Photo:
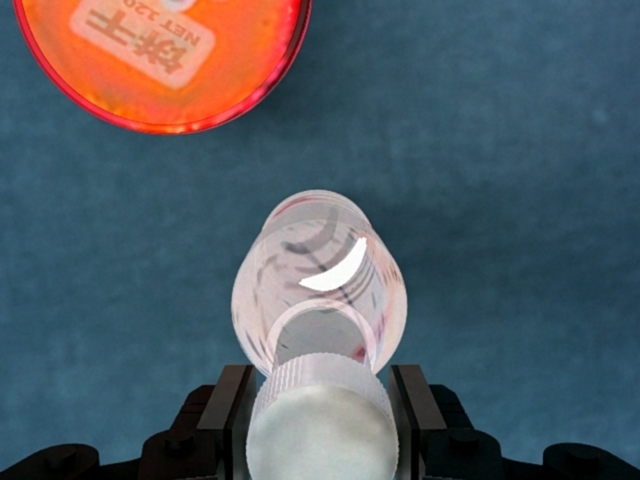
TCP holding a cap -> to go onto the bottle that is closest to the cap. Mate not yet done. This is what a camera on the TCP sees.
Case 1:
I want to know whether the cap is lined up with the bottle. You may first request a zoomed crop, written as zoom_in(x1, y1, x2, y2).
zoom_in(170, 200, 450, 480)
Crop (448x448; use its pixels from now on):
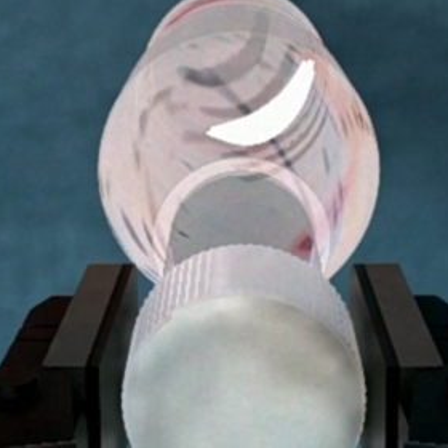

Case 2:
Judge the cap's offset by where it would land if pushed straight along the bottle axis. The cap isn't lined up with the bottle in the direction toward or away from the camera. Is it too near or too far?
Too far

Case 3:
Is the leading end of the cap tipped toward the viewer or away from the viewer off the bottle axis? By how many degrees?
1° toward
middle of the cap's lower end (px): [243, 349]
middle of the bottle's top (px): [241, 245]
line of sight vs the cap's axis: 25°
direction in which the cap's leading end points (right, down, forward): [0.00, -0.17, 0.99]
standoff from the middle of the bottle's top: 34.0 mm
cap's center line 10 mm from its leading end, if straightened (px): [244, 380]
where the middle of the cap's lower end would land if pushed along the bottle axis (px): [241, 268]
